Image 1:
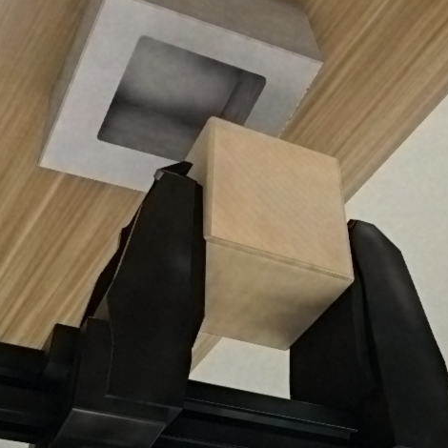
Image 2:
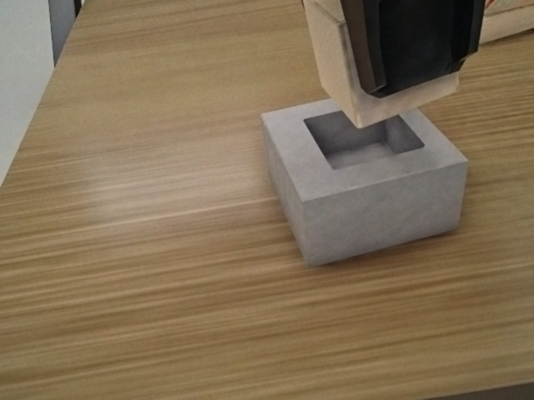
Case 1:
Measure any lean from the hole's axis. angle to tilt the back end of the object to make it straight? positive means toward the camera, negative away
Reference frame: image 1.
+6°

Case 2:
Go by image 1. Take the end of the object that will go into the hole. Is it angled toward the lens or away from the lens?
Toward the lens

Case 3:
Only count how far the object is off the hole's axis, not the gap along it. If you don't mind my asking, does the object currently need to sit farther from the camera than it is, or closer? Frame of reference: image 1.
closer

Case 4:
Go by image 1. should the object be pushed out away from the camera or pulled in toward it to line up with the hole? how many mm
pulled in toward the camera, 5.0 mm

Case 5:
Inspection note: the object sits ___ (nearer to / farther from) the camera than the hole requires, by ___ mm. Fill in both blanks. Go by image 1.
Farther from, 5.0 mm

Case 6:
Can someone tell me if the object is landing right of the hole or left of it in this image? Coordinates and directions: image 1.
It's landing right of it.

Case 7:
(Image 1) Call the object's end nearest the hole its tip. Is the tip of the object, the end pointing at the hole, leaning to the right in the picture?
Yes
